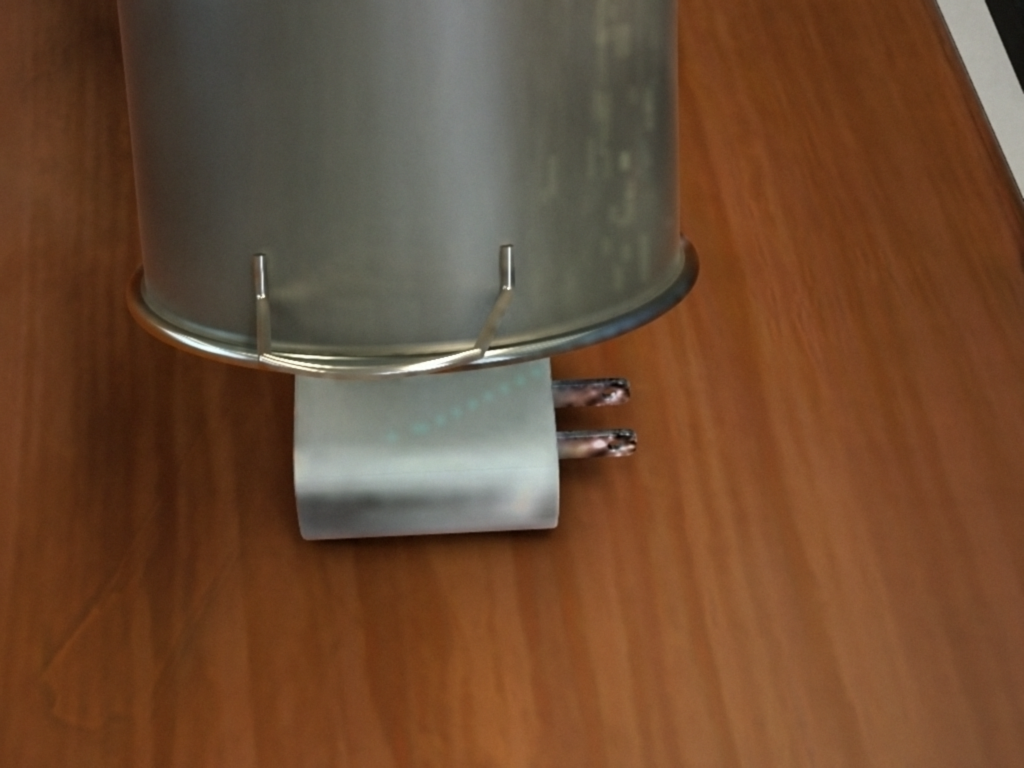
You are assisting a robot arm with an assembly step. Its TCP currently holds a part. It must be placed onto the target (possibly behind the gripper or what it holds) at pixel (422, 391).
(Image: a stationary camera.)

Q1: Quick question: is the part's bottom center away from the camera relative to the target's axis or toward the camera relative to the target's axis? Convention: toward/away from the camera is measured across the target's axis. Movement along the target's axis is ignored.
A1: Toward
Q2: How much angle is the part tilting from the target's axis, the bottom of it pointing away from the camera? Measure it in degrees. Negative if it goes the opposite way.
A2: -28
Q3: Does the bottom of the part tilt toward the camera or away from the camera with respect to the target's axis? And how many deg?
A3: 28° toward
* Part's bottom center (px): (415, 277)
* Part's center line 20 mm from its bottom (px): (408, 162)
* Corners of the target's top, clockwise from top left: (293, 337), (547, 326), (558, 448), (290, 460)
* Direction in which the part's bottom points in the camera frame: [0.04, 0.94, 0.35]
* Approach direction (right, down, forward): [0.01, 0.67, 0.74]
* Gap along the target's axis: 34.1 mm
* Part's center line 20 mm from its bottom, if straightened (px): (409, 190)
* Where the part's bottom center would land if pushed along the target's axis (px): (423, 410)
